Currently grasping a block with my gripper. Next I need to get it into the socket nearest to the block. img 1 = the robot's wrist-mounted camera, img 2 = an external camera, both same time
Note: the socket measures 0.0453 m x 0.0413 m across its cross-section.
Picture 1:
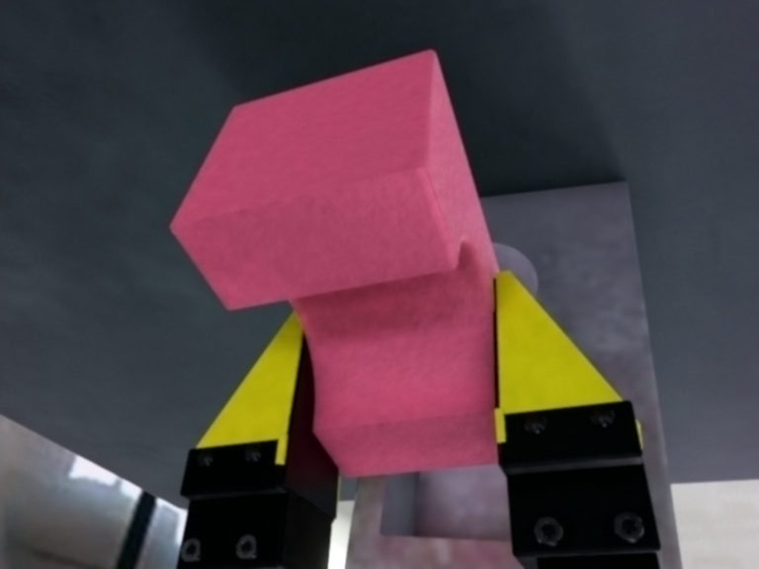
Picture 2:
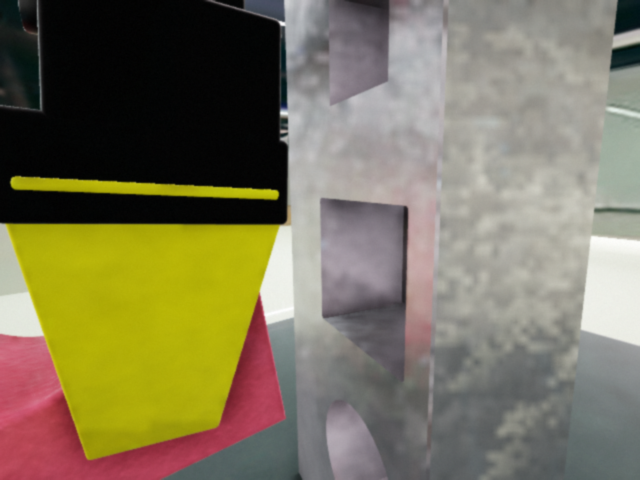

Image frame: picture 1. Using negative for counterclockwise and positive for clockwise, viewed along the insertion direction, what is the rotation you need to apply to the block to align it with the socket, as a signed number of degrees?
+5°
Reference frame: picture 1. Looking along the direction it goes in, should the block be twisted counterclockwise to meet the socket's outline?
No.
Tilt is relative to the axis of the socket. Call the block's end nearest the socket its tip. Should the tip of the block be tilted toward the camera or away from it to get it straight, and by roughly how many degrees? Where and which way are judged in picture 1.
Away from the camera, 8°
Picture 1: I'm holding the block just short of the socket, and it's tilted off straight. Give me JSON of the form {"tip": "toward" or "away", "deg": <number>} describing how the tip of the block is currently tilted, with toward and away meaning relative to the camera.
{"tip": "toward", "deg": 8}
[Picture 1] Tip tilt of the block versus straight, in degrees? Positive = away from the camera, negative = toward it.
-8°
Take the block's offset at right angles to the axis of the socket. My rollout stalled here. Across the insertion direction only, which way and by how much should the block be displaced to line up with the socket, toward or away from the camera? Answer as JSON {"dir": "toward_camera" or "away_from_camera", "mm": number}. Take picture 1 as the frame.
{"dir": "toward_camera", "mm": 2.8}
